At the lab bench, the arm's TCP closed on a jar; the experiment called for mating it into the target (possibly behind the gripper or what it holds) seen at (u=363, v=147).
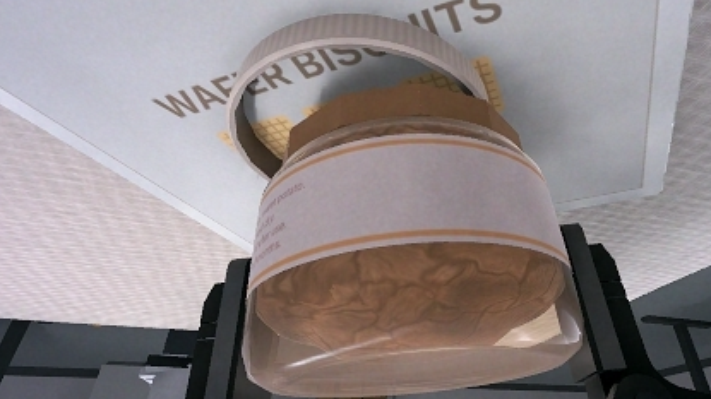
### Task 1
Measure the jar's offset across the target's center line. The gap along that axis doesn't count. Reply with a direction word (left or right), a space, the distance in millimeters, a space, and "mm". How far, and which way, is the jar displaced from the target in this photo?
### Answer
right 13.2 mm
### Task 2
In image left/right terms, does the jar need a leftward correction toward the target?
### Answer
Yes
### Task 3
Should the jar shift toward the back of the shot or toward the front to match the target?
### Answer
Toward the front
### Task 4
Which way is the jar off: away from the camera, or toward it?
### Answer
away
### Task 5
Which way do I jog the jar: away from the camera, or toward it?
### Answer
toward
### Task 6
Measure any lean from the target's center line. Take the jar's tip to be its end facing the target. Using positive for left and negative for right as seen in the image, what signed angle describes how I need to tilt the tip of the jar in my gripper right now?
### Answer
-4°
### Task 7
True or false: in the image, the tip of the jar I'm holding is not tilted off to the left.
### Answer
False
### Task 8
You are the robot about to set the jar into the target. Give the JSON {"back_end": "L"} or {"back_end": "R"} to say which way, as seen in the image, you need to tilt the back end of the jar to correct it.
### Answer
{"back_end": "L"}
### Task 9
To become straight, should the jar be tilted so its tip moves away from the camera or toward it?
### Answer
It should be tilted so its tip moves away from the camera.
